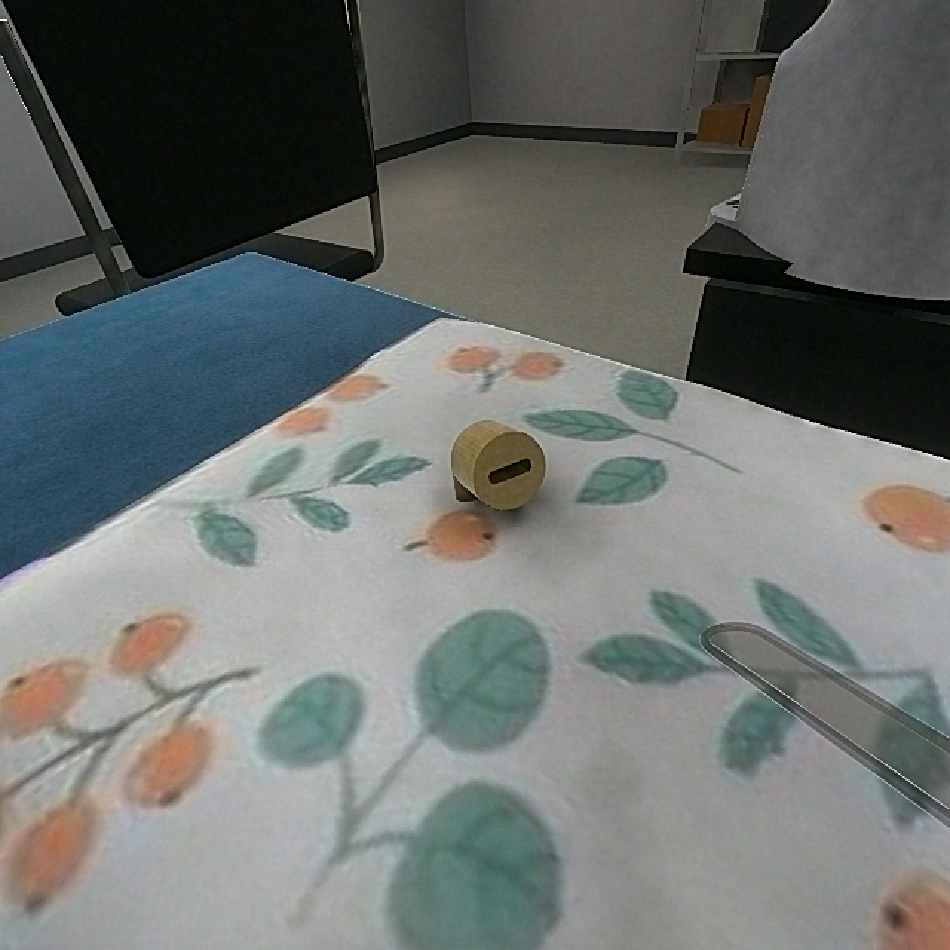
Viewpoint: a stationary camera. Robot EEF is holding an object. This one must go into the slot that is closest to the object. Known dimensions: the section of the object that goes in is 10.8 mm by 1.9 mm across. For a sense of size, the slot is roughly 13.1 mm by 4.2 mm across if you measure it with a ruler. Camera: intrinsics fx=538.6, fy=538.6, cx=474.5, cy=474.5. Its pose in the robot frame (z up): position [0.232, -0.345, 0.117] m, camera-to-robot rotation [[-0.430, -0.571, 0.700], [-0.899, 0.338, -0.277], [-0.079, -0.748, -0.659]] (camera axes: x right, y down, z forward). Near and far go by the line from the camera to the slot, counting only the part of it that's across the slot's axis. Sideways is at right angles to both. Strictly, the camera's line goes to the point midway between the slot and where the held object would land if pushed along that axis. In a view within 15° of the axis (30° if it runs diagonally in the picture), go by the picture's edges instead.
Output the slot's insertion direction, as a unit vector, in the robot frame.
[0.94, 0.00, -0.35]
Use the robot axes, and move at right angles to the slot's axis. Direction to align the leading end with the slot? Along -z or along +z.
+z
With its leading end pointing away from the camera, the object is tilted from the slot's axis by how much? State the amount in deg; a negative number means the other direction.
+9
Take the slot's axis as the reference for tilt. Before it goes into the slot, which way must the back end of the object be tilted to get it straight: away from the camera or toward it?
The back end must be tilted 9° away from the camera.
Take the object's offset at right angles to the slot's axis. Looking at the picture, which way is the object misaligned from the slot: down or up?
Down
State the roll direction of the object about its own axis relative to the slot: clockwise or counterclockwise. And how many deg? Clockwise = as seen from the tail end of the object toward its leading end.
Clockwise, 8°
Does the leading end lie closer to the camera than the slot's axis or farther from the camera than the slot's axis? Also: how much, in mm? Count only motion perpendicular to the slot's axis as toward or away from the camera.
Farther, 5.4 mm
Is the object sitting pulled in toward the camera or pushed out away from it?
Pushed out away from the camera, 5.4 mm.
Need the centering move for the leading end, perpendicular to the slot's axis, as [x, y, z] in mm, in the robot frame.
[2.3, 0.4, 6.2]
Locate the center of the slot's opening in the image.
(510, 471)
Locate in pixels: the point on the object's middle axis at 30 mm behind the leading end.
(902, 754)
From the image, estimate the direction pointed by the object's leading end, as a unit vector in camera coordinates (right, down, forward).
[-0.25, -0.19, 0.95]
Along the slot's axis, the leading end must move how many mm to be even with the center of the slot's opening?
72.2 mm
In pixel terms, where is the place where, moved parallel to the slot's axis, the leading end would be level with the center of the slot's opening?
(516, 492)
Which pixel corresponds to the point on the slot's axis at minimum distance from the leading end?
(710, 594)
